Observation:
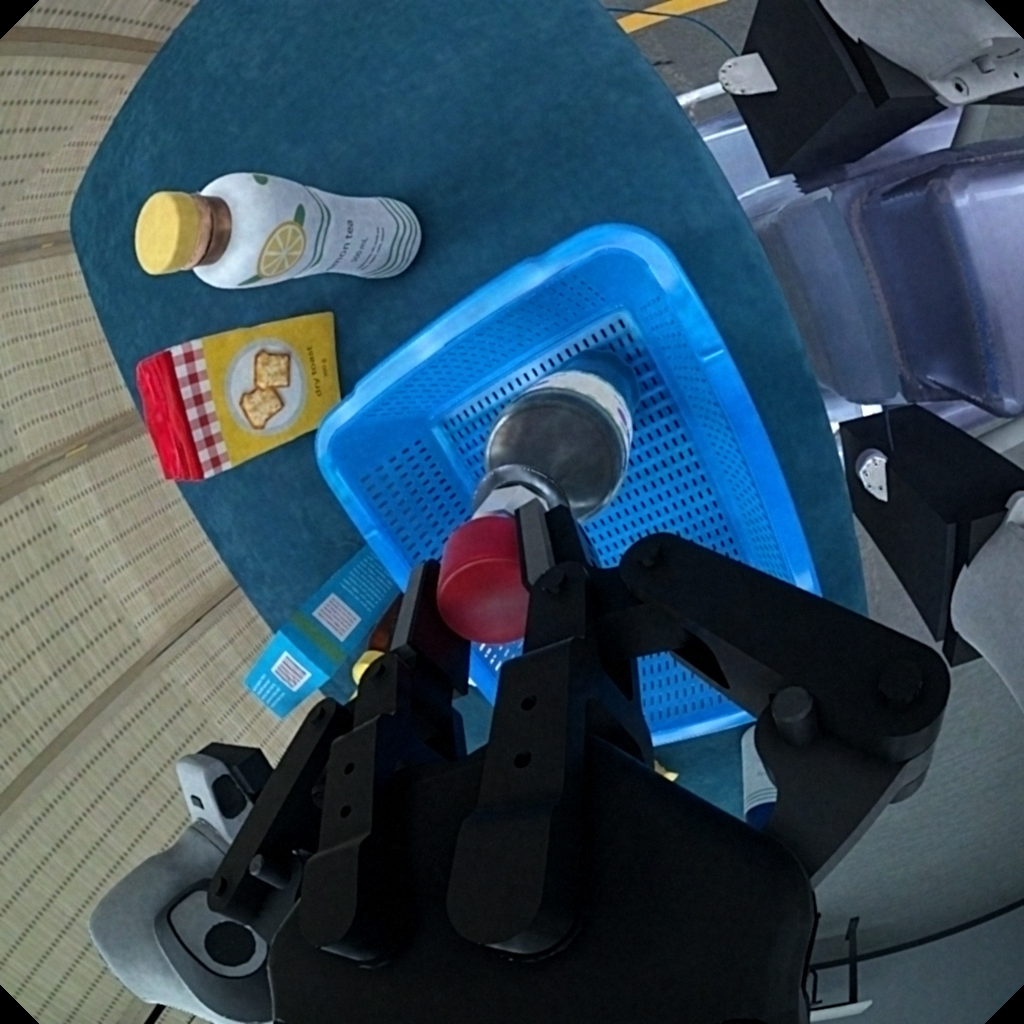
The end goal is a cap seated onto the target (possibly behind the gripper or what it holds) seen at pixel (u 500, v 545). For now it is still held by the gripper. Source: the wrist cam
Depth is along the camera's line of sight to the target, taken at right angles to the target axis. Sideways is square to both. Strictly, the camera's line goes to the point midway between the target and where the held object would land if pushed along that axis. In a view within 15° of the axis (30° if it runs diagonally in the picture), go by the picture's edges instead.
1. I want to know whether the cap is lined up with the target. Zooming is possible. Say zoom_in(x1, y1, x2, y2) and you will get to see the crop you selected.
zoom_in(410, 460, 580, 630)
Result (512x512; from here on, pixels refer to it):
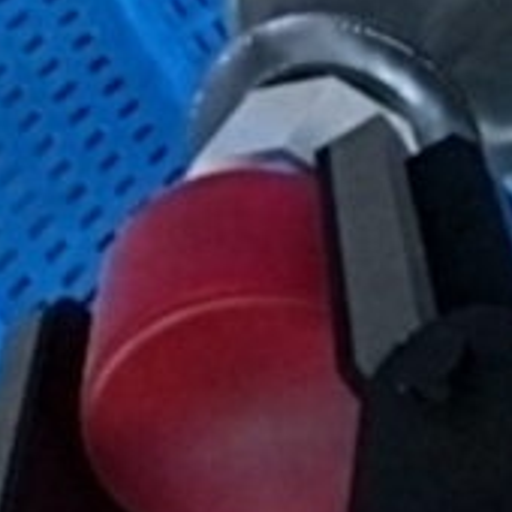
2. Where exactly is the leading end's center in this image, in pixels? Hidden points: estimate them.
(251,304)
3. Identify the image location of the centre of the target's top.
(273,257)
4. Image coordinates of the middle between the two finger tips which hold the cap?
(247,330)
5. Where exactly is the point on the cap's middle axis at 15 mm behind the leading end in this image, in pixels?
(253,396)
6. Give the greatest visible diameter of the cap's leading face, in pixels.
307
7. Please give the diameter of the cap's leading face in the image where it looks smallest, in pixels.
258
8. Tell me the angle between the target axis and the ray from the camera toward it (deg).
35.2
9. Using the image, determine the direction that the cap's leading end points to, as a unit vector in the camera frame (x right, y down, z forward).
[-0.04, -0.45, 0.89]
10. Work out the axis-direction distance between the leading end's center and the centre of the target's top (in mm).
5.2
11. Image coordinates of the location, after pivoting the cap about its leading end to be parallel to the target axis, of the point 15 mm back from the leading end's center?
(197,392)
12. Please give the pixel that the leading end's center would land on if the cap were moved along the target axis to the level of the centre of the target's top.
(268,277)
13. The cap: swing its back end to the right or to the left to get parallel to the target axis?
left
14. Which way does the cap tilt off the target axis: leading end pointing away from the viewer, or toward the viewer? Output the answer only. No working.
away
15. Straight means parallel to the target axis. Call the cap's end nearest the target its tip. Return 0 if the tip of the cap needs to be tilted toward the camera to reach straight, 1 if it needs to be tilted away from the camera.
0
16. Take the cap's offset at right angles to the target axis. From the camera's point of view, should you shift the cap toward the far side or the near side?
The near side
